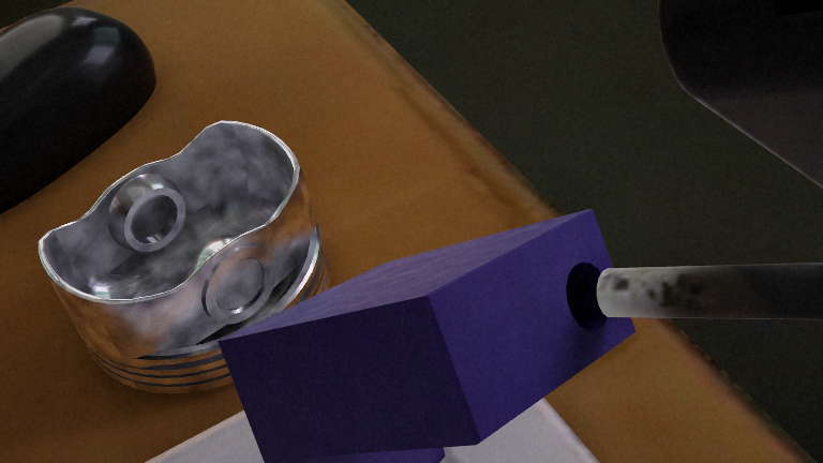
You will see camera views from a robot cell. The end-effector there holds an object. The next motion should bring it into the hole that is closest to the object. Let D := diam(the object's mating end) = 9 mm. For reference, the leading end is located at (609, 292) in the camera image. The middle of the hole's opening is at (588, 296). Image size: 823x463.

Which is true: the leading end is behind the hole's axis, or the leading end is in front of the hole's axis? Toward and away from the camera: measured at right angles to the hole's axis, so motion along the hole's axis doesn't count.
Behind
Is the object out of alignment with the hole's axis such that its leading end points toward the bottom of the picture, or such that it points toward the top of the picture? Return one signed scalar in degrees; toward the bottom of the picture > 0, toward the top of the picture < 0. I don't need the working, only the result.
-8
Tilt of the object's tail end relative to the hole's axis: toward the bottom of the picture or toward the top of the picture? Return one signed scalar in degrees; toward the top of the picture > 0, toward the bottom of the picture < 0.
-8
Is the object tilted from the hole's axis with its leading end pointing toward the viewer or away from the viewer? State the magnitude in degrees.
Toward, 1 degree
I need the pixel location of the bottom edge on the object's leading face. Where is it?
(611, 317)
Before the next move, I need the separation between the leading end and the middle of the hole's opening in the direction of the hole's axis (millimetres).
2.9 mm
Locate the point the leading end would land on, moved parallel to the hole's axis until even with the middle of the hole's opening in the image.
(596, 295)
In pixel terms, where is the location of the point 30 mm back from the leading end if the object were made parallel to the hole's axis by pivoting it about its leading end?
(758, 264)
